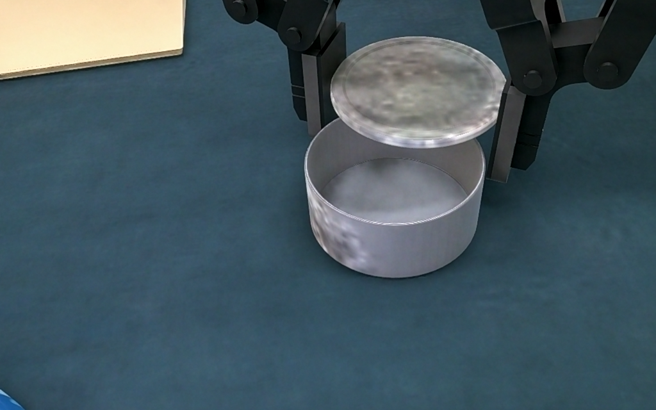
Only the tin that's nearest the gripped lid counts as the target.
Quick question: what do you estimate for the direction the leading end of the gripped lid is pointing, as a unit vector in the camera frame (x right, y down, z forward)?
[0.05, 0.69, 0.72]
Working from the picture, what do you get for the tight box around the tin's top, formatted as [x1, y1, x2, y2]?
[305, 104, 485, 224]
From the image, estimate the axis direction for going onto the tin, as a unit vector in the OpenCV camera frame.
[0.06, 0.70, 0.71]
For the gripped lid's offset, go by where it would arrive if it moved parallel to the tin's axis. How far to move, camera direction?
25 mm toward the camera.
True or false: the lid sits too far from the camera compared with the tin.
True
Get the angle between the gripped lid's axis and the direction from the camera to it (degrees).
54
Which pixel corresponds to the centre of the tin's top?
(393, 158)
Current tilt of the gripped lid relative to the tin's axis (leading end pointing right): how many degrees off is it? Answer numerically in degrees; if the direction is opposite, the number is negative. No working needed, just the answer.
-1
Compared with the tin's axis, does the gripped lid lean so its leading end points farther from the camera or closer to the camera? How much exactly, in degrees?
1° farther
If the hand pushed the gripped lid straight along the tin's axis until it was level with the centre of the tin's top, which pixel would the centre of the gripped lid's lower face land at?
(416, 110)
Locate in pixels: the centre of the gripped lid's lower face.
(417, 91)
